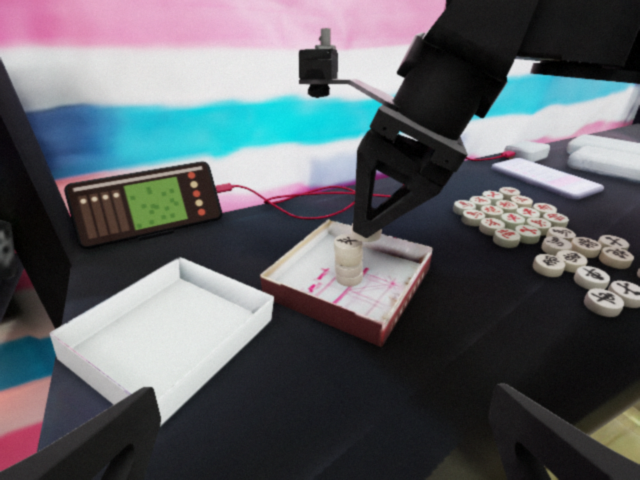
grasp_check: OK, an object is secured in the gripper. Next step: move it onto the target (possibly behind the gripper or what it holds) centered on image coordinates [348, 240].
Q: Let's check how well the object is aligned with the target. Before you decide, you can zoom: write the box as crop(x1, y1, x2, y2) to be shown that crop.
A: crop(330, 200, 430, 300)
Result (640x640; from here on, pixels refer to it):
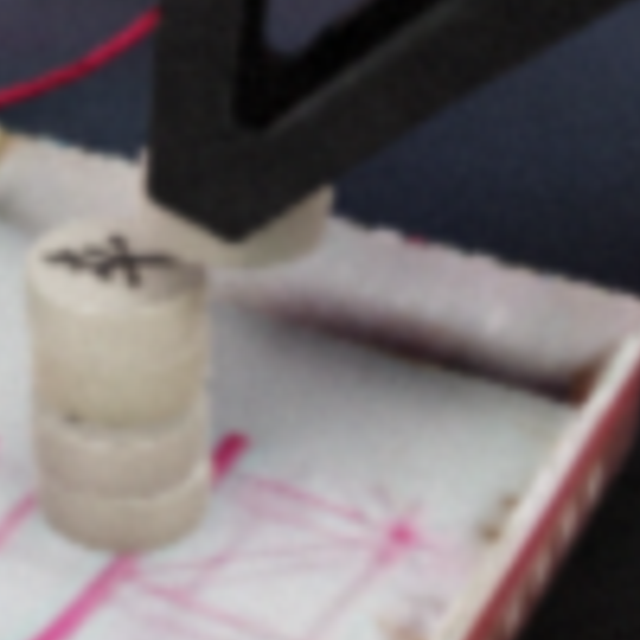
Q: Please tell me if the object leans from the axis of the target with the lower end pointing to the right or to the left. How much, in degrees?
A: Left, 1°
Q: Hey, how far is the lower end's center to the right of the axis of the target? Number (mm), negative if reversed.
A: 16
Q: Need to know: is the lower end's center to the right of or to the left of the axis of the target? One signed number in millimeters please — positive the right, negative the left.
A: 16
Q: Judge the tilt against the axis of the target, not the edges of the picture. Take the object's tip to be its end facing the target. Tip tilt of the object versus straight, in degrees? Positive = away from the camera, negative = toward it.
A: -6°
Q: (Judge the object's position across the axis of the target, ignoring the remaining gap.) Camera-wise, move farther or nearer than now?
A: Farther
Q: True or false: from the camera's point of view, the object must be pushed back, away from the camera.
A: True
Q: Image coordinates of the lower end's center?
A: [230, 230]
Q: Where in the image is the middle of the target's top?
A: [116, 261]
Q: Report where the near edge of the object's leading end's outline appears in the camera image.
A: [231, 271]
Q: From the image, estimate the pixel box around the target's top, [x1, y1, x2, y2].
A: [24, 214, 208, 311]
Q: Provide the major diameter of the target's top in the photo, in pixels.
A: 184 px
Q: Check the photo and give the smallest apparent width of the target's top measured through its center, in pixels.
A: 97 px
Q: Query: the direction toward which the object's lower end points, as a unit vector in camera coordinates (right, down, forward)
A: [-0.01, 0.90, 0.43]
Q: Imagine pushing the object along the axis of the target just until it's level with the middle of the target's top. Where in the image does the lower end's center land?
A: [227, 277]
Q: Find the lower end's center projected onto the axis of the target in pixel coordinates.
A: [116, 214]
